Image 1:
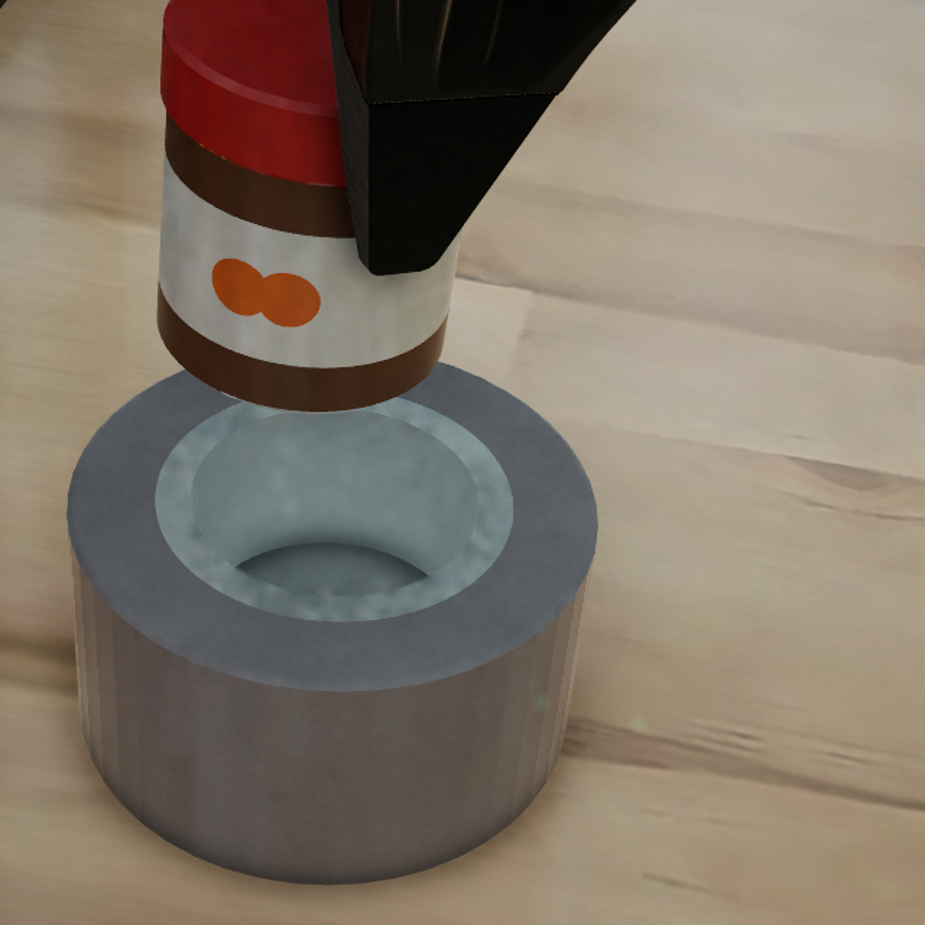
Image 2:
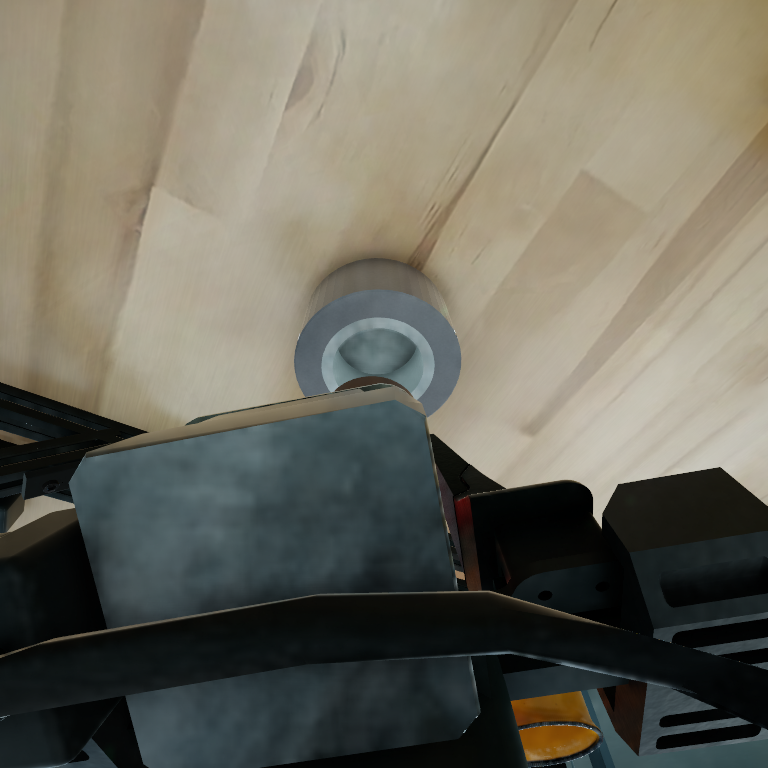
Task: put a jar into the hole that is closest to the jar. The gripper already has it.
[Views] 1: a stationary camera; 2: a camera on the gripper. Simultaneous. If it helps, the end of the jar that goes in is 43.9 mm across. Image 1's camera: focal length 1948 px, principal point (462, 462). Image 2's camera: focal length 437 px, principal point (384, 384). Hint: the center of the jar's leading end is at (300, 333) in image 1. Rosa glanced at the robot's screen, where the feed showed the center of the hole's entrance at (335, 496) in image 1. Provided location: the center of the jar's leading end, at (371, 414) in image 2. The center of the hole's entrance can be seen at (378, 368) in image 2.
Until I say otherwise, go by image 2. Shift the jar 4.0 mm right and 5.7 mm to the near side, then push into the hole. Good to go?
No. Tilt the jar's back end 3° to the far side, pivoting on its leading end. Then make that move, and push it straight in.

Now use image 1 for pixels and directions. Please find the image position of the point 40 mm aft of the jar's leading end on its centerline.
(324, 104)

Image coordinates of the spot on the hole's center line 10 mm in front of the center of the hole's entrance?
(338, 449)

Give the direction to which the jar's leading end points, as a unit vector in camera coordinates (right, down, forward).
[-0.14, 0.77, 0.63]

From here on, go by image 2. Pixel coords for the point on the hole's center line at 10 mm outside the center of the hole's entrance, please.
(378, 379)

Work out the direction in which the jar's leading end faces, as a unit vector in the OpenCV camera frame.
[-0.04, -0.51, 0.86]

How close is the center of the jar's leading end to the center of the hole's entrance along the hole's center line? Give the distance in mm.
31.0 mm

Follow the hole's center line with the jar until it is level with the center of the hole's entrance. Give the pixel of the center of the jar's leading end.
(370, 378)

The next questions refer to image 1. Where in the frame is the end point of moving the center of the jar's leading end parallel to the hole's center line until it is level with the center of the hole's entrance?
(295, 486)

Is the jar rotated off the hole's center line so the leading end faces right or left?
left

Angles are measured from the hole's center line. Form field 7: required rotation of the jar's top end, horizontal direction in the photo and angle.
Left, 3°
